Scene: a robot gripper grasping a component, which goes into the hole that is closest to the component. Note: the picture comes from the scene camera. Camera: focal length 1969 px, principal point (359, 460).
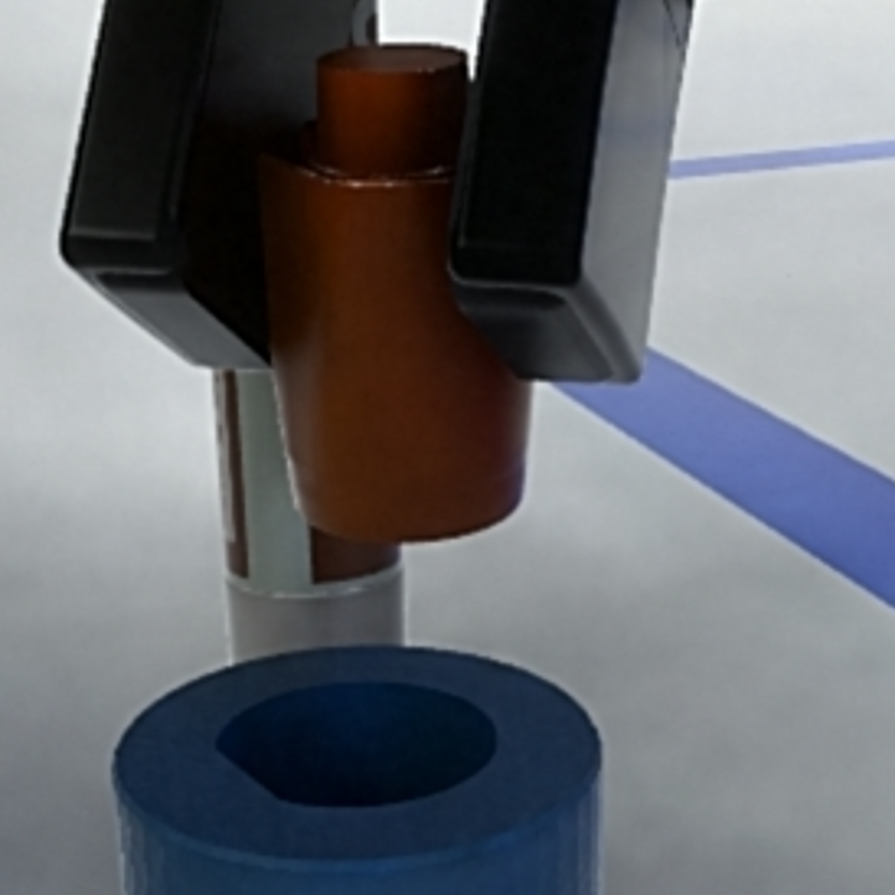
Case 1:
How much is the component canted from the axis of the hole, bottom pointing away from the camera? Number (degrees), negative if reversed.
+5
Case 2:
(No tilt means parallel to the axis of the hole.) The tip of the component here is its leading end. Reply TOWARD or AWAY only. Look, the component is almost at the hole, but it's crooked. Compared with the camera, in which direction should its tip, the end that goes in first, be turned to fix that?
TOWARD
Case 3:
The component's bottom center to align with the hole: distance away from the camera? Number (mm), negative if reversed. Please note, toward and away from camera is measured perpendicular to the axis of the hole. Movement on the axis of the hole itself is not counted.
+0.2
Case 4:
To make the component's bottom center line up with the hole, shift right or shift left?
left
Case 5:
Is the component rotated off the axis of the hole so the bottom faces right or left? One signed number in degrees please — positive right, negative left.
0
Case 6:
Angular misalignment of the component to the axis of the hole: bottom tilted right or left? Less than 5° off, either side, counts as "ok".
ok
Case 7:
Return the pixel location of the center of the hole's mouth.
(356, 740)
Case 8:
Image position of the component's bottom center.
(409, 496)
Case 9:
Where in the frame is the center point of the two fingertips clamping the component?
(362, 328)
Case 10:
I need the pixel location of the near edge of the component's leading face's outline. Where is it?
(413, 546)
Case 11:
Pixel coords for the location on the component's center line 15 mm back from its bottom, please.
(400, 273)
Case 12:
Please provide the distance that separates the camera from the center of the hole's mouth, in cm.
13.4 cm
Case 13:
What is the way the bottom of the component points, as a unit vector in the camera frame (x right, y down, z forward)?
[0.04, 0.92, 0.39]
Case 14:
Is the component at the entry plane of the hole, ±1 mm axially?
no
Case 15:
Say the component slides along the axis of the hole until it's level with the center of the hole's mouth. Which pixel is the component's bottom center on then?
(417, 739)
